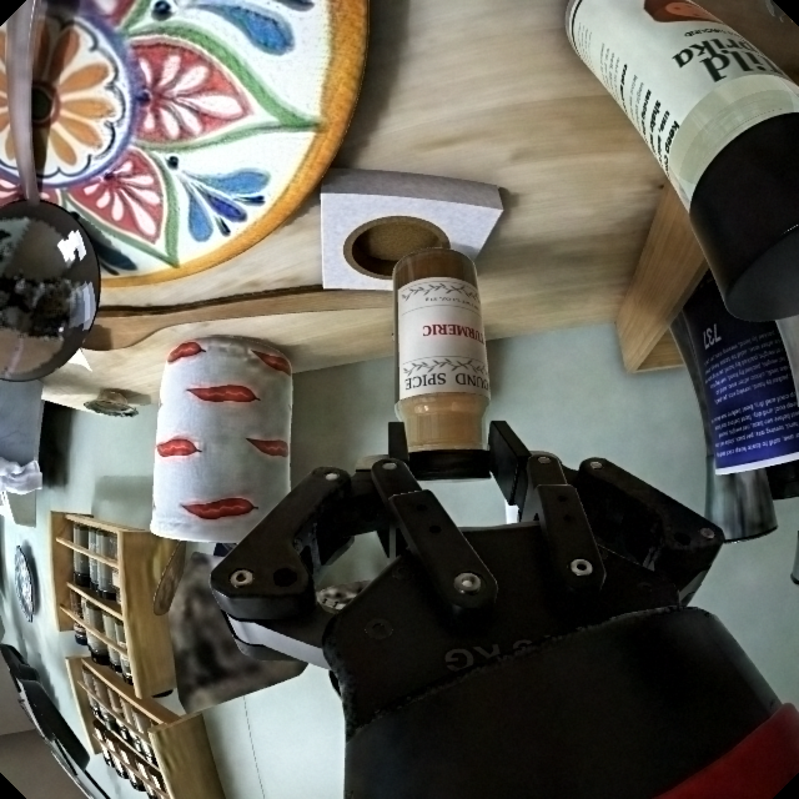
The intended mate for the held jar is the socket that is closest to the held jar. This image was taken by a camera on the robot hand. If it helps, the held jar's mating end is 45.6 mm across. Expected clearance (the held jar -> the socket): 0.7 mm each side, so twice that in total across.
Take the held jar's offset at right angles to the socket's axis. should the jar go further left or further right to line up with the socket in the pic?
further left
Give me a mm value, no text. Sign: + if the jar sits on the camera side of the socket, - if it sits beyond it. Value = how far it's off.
-14
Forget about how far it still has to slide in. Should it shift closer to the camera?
Yes
